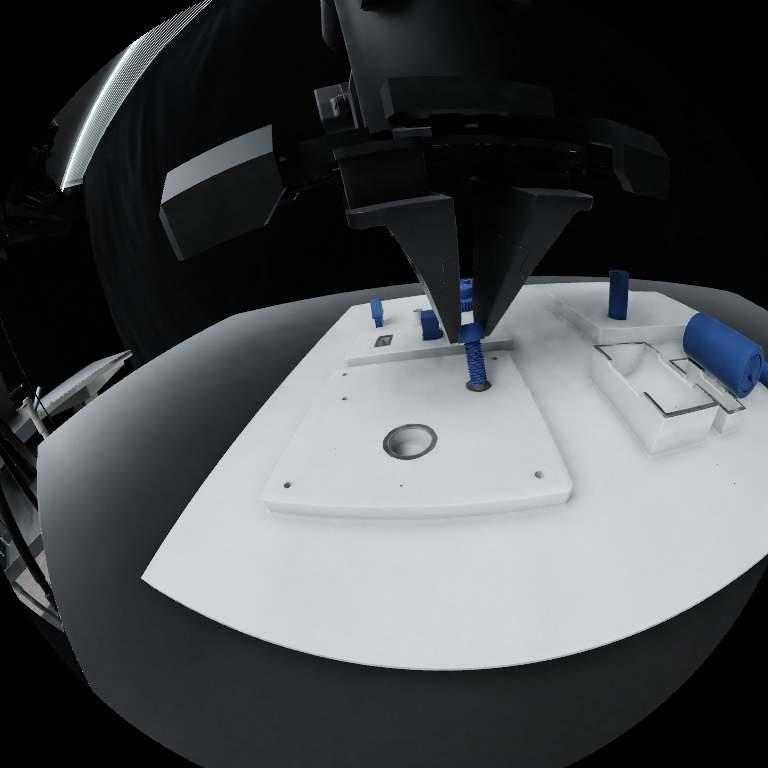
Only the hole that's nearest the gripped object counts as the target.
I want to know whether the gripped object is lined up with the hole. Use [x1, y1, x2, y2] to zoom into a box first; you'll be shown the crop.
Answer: [440, 300, 540, 400]
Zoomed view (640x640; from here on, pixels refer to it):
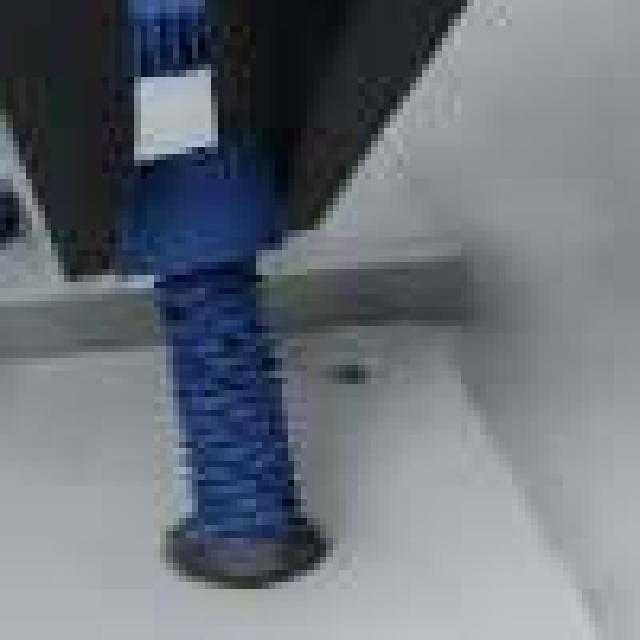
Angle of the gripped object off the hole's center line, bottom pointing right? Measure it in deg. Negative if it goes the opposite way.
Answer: +7
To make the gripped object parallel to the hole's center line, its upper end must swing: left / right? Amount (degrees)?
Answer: Right, 7 degrees
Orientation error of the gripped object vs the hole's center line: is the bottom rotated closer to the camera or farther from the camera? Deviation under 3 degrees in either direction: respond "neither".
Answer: Closer
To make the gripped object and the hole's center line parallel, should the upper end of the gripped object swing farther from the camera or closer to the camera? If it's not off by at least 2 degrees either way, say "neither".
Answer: Closer
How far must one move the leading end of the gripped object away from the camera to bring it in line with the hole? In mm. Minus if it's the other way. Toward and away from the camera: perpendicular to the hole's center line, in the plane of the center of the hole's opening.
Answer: +4.6
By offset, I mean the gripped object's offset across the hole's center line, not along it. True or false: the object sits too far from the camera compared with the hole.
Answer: False
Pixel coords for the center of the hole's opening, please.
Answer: (244, 545)
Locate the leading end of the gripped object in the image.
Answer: (250, 532)
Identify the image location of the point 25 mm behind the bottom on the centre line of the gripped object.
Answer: (186, 198)
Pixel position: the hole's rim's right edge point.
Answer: (301, 543)
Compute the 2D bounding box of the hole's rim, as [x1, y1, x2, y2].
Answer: [188, 517, 299, 575]
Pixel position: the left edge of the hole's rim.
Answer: (187, 548)
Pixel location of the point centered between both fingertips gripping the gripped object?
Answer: (160, 237)
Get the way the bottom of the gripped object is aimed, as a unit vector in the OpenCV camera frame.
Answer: [0.23, 0.96, 0.16]
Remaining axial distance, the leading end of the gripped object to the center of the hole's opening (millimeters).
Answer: 3.8 mm
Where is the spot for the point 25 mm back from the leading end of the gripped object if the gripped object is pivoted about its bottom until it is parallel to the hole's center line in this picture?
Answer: (232, 213)
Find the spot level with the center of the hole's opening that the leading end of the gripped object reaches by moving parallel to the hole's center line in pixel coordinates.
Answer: (251, 576)
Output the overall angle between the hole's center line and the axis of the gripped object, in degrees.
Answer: 18 degrees
